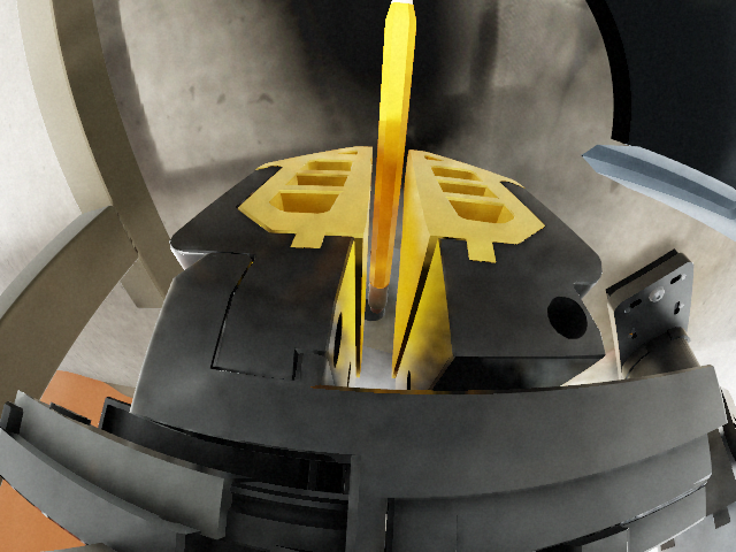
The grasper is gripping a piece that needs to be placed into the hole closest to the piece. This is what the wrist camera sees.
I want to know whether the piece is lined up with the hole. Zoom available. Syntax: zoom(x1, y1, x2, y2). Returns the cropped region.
zoom(330, 240, 450, 360)
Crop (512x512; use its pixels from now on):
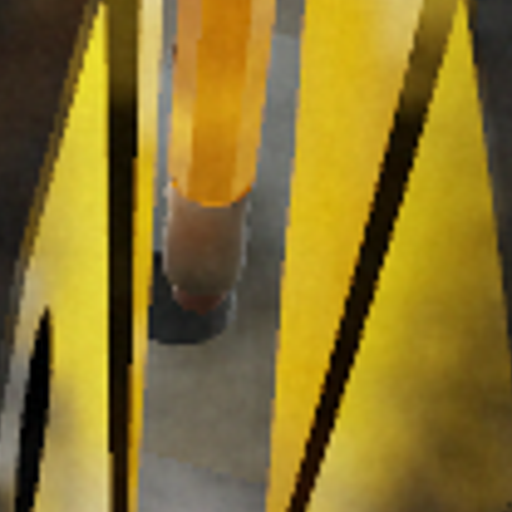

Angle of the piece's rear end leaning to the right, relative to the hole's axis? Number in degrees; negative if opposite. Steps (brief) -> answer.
Leading end at [199, 293]
30 mm back along its center line: [222, 53]
If it were straight, that would be at [243, 46]
The difference has a component of 19.7 px to the left
At about 11.97 px/mm, that's 19.7 / 11.97 = 1.6 mm
Its rear end leans asin(1.6 / 30) = 3° that way, so its leading end points to the right
Final answer: -3

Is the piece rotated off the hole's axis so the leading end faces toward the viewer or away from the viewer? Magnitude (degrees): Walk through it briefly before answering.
If it were straight, the piece would be seen about 44° from end-on
It's seen about 42° from end-on
Its rear end leans 44 - 42 = 2° toward the viewer, so its leading end points away from the viewer
Final answer: away, 2°

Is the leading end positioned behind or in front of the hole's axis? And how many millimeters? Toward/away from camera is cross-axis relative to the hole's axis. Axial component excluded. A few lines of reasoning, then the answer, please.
Leading end at [199, 293], hole at [173, 297]
Gap along the axis ≈ 0.2 mm
Pushed straight in, it lands at [199, 295]
Its miss has a component of 6.4 px away from the viewer
Scale that way ≈ 7.32 px/mm
Offset = 6.4 / 7.32 = 0.9 mm
Final answer: behind, 0.9 mm

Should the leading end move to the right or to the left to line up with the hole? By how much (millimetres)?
left, 2.5 mm

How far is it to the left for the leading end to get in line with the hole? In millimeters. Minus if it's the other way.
2.5
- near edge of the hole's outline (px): [165, 344]
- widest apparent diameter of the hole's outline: 127 px
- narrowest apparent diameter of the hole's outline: 91 px
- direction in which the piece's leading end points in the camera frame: [-0.04, 0.74, 0.68]
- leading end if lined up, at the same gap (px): [173, 295]
